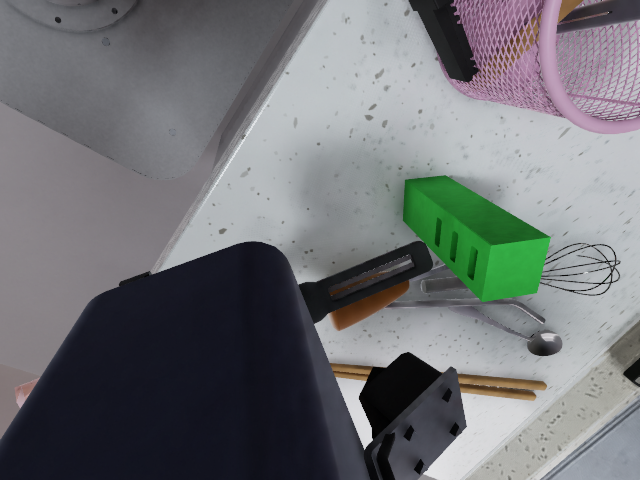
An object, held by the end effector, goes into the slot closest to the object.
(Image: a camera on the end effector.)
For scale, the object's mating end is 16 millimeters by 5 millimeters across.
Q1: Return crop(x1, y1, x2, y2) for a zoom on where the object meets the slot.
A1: crop(300, 150, 480, 330)
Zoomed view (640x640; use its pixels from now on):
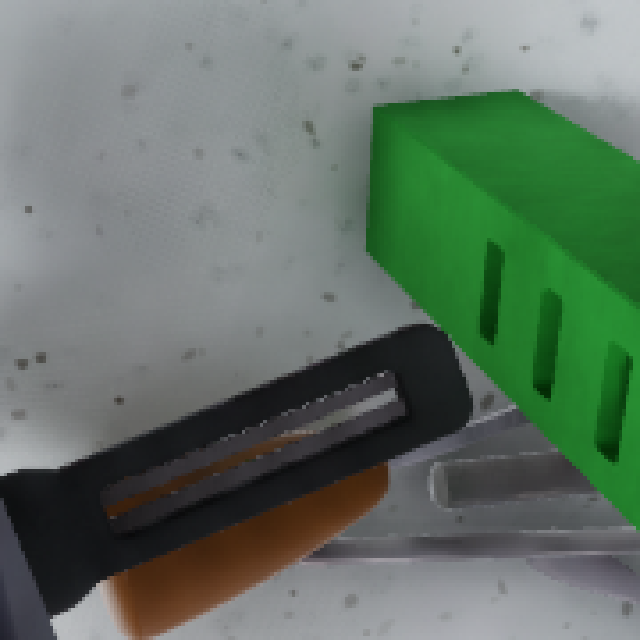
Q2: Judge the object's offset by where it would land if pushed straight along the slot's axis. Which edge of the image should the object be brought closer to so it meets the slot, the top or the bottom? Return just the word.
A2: top
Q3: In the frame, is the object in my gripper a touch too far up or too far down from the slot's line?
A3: down
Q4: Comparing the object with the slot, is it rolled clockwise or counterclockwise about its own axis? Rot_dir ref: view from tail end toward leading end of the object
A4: Counterclockwise
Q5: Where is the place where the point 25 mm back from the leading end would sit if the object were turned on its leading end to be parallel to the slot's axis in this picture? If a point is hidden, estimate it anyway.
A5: [284, 391]
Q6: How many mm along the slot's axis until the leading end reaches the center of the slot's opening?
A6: 15.4 mm
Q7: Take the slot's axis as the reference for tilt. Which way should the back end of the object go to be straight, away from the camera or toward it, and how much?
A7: Toward the camera, 4 degrees.
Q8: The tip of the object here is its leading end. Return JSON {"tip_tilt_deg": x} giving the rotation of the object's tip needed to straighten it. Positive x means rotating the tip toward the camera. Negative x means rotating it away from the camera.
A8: {"tip_tilt_deg": -4}
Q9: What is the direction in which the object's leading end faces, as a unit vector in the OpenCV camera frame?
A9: [0.93, -0.37, 0.08]
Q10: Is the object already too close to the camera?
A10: Yes
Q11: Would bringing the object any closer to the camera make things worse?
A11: Yes
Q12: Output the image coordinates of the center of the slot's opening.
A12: [546, 343]
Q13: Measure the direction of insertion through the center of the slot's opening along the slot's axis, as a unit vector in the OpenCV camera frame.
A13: [0.98, -0.13, 0.14]
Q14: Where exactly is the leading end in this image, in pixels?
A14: [457, 367]
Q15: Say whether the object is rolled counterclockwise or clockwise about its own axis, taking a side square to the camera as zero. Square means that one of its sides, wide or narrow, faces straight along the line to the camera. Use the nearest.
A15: Clockwise
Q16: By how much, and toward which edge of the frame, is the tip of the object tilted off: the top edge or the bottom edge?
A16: 14° toward the top edge
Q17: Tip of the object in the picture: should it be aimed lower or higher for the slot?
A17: lower
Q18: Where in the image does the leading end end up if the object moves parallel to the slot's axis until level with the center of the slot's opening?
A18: [559, 353]
